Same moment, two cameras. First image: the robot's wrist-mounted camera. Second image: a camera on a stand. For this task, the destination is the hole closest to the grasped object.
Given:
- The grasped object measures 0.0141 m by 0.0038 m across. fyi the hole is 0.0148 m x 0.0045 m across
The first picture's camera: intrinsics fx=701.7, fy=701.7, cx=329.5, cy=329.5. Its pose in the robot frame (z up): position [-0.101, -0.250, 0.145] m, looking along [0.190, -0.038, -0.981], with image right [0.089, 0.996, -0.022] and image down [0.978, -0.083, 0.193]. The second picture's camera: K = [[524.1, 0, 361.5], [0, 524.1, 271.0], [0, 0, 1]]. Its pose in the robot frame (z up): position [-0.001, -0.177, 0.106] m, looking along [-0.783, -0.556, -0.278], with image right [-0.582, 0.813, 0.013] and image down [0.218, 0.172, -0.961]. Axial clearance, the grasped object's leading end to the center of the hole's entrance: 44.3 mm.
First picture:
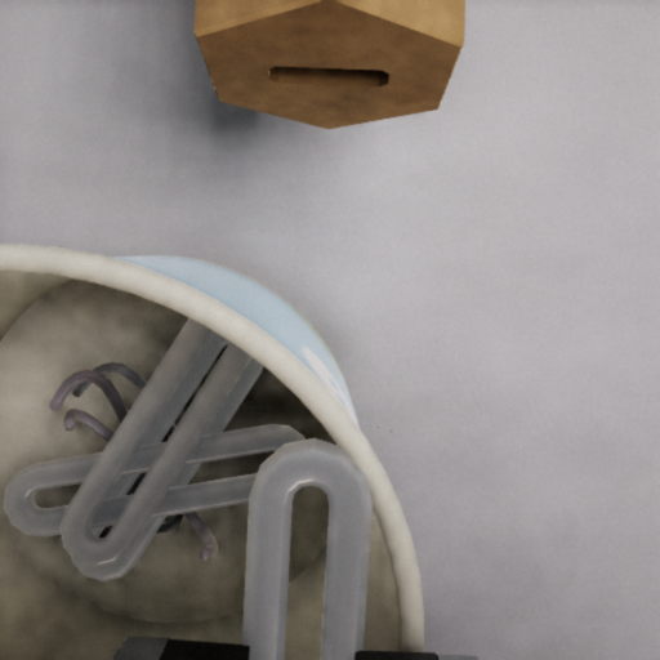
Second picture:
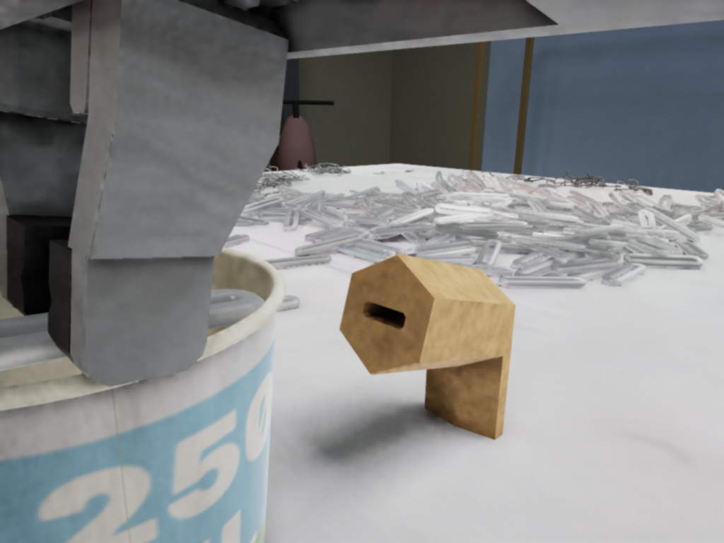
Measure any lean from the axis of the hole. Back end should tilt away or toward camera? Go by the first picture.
toward
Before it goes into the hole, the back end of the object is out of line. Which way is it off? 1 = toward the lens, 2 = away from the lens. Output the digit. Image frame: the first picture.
2
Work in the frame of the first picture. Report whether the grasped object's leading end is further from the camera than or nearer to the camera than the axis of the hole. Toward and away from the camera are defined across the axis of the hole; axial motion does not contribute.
Nearer
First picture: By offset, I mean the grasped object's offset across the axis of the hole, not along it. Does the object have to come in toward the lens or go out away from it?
out
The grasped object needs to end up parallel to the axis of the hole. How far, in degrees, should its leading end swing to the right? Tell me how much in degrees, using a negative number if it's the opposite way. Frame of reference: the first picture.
-1.0
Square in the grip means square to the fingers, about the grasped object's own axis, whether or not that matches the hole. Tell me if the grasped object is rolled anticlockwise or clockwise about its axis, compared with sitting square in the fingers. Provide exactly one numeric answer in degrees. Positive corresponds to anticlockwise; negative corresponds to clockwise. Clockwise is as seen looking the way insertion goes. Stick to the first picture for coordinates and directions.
0.5
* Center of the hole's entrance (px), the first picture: (328, 76)
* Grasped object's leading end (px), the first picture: (314, 440)
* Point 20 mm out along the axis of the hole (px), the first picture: (322, 236)
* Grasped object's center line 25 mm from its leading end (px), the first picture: (302, 647)
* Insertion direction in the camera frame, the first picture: [0.04, -0.99, 0.10]
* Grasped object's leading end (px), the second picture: (257, 300)
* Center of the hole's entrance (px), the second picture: (383, 314)
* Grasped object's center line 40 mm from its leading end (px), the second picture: (46, 335)
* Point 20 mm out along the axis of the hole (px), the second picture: (334, 312)
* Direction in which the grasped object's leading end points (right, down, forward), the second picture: [0.69, -0.10, 0.72]
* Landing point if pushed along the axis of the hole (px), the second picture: (385, 307)
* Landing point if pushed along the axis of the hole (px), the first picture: (328, 69)
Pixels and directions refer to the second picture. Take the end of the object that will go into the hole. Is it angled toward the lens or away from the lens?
Toward the lens
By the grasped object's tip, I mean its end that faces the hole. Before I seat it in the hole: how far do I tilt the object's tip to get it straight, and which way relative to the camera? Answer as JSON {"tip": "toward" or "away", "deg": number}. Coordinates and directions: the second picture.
{"tip": "away", "deg": 3.7}
